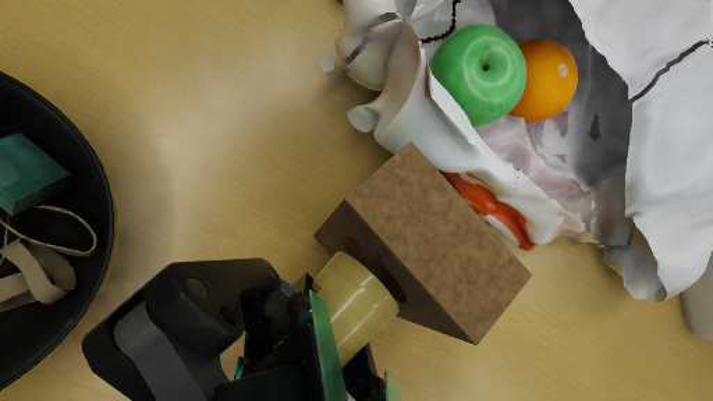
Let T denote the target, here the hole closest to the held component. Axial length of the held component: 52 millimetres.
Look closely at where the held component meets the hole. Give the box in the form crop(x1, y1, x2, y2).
crop(310, 190, 460, 340)
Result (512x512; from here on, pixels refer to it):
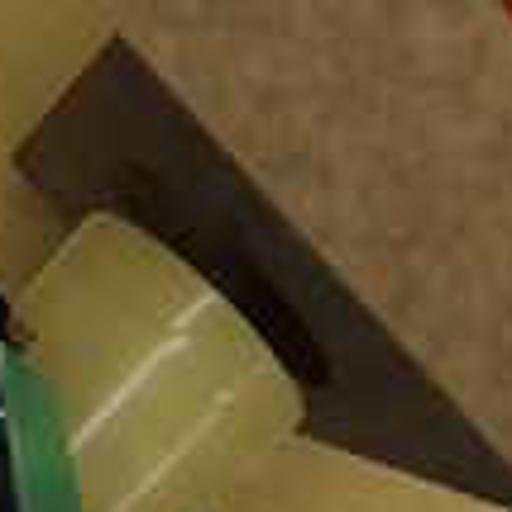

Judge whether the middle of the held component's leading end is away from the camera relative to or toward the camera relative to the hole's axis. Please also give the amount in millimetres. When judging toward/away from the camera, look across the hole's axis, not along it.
Can't tell exactly from this view: probably between 7 mm toward and 9 mm away. I'd look again from closer, or from another side.

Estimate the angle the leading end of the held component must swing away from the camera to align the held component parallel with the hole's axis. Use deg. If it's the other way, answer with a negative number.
-3

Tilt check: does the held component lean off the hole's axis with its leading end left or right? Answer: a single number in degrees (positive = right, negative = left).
-2

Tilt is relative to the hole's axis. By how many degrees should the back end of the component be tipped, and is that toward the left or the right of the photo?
2°, toward the left.
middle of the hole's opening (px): [212, 272]
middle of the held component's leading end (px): [192, 316]
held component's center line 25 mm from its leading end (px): [79, 436]
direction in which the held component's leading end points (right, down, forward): [0.68, -0.64, 0.35]
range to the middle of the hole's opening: 19.1 cm
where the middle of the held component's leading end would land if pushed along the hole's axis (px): [227, 280]
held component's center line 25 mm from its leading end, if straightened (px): [74, 432]
